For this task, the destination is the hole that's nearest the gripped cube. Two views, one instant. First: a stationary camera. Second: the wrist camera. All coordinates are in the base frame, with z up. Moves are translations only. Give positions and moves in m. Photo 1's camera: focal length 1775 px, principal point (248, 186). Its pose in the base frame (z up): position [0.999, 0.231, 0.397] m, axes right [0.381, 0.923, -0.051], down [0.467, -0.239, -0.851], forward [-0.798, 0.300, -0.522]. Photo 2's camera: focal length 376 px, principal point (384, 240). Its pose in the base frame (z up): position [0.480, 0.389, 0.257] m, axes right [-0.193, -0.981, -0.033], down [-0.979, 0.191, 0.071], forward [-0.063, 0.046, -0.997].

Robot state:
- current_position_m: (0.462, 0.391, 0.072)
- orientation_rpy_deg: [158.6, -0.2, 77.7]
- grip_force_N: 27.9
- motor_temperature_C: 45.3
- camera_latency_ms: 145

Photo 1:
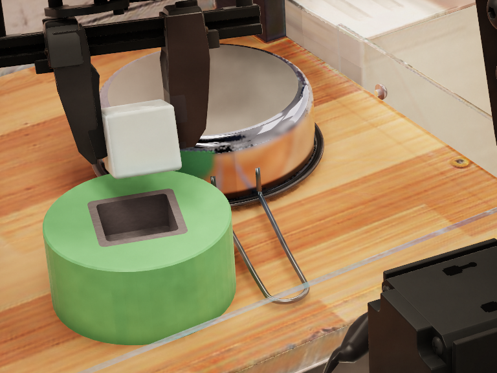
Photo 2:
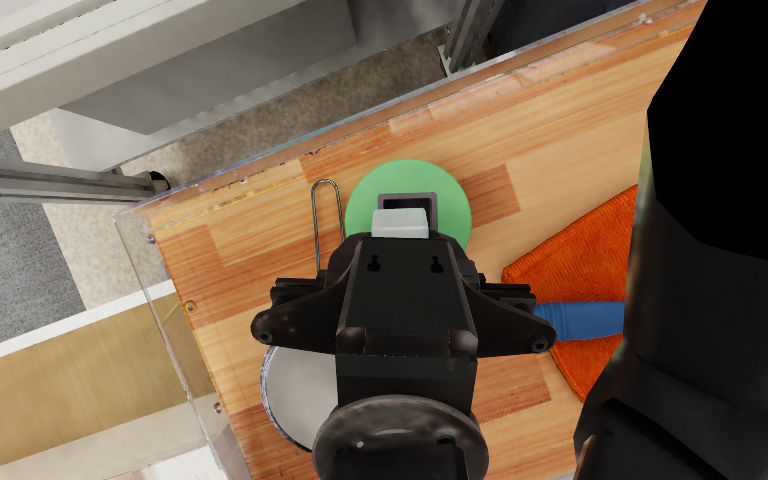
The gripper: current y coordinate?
0.391 m
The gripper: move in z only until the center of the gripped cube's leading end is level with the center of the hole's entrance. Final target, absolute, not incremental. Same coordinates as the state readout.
(0.462, 0.391, 0.055)
